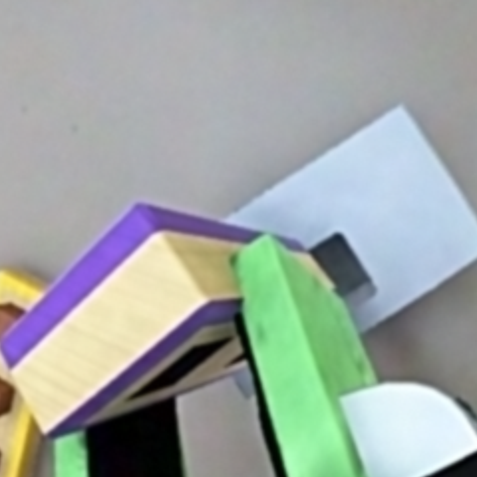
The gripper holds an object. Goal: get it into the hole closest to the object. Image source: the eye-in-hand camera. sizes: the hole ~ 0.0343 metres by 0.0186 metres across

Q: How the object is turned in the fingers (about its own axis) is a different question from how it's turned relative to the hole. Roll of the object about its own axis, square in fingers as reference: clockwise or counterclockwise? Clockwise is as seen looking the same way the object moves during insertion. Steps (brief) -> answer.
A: Across its leading end, its midline runs from (245, 280) to (286, 335)
Square in the fingers, that would run from (249, 277) to (282, 338)
So it's rolled about 9° counterclockwise
Answer: counterclockwise
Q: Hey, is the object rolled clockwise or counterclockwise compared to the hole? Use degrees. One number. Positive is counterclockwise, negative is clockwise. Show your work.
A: Across its leading end, its midline runs from (245, 280) to (286, 335)
Matched to the hole, that would run from (249, 278) to (282, 338)
So it's rolled about 8° counterclockwise
Answer: 8
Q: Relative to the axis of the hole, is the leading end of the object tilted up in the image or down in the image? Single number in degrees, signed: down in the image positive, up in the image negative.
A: 5
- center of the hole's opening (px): (301, 297)
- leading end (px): (265, 307)
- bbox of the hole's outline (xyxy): [224, 229, 379, 362]
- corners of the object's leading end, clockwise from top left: (197, 321), (296, 236), (340, 291), (236, 374)
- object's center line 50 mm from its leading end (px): (144, 324)
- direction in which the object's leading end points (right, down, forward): [0.34, 0.17, 0.92]
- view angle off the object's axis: 20°
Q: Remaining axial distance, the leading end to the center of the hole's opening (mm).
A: Hard to tell from nearly end-on: about 0 to 15 mm. A look from the side would settle it.
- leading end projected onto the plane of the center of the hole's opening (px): (273, 300)
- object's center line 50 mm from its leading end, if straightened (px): (207, 360)
